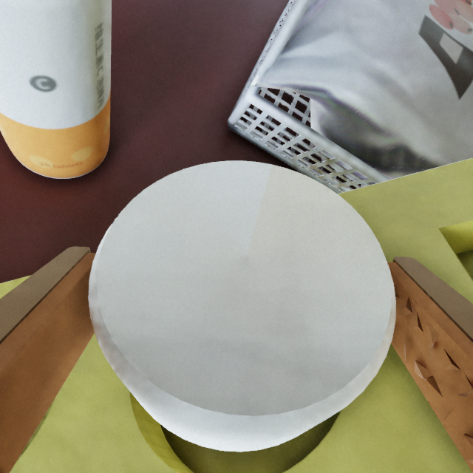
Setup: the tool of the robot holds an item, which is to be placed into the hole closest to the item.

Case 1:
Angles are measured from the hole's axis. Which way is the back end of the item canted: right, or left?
It's canted right.
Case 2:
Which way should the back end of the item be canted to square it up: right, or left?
It should be canted left.
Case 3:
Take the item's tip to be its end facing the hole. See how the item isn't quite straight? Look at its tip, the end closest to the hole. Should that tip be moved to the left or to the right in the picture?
Right
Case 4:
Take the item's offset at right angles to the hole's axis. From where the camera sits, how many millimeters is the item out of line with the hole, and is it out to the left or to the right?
5 mm, to the right
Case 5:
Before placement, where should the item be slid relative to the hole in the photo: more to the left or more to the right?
It should be slid more to the left.
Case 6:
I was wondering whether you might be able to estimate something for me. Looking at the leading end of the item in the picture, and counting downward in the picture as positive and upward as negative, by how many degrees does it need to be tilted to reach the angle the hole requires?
+3°
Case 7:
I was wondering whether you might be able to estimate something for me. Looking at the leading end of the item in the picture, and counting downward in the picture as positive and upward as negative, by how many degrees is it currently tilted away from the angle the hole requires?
-3°
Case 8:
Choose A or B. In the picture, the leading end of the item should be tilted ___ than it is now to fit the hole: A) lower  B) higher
A
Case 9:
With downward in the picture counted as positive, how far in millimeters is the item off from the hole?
-2 mm
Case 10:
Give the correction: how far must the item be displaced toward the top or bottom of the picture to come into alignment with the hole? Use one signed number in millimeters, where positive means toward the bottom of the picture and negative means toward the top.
+2 mm
